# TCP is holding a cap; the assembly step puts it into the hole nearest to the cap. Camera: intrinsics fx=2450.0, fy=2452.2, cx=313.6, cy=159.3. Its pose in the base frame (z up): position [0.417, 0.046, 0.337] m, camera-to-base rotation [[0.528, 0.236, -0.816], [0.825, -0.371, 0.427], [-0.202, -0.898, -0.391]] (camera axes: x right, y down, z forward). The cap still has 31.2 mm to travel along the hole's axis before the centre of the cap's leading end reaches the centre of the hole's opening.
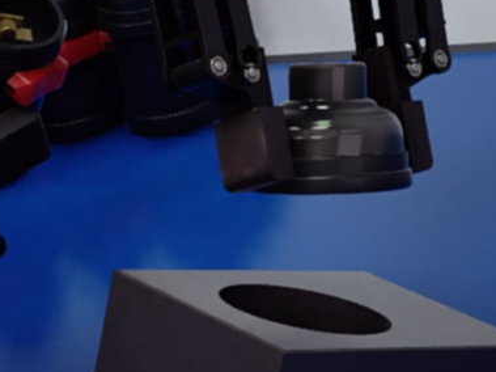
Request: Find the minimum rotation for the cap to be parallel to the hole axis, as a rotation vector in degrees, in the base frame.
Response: [-7, 10, -5]
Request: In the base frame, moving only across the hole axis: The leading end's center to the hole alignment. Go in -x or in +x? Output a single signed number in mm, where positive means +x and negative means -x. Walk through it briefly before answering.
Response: Move right ≈ -0.3 mm, along [0.57, 0.74, -0.37]
Move away from the camera ≈ -0.7 mm, along [-0.82, 0.51, -0.25]
x: -0.3 × 0.57 + -0.7 × -0.82 = 0.4 mm
So: 0.4
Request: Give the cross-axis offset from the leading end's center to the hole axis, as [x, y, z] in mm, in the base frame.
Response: [0.4, -0.6, 0.3]
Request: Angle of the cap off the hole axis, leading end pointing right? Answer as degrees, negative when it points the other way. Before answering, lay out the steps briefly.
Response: Leading end at [330, 188]
30 mm back along its center line: [327, 68]
If it were straight, that would be at [352, 71]
The difference has a component of 25.8 px left
At about 4.02 px/mm, that's 25.8 / 4.02 = 6.4 mm
Its back end leans asin(6.4 / 30) = 12° that way, so its leading end points right
So: 12
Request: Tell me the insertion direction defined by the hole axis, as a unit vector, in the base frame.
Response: [0.00, -0.45, -0.89]
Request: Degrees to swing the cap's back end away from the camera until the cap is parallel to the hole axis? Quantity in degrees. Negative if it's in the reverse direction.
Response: -6
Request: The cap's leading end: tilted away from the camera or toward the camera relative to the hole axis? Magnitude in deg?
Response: toward, 6°
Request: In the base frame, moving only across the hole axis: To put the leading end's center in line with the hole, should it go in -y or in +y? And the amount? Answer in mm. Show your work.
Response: Move right ≈ -0.3 mm, along [0.57, 0.74, -0.37]
Move away from the camera ≈ -0.7 mm, along [-0.82, 0.51, -0.25]
y: -0.3 × 0.74 + -0.7 × 0.51 = -0.6 mm
So: -y, 0.6 mm
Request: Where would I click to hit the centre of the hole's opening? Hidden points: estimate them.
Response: [305, 308]
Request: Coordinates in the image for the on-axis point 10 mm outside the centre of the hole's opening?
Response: [312, 270]
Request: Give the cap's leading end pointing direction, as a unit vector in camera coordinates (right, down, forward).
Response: [0.02, 1.00, 0.06]
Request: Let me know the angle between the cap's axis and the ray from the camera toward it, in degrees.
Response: 86°
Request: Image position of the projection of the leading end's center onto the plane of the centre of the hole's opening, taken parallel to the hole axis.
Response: [306, 308]
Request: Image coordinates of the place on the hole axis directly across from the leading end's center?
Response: [328, 188]
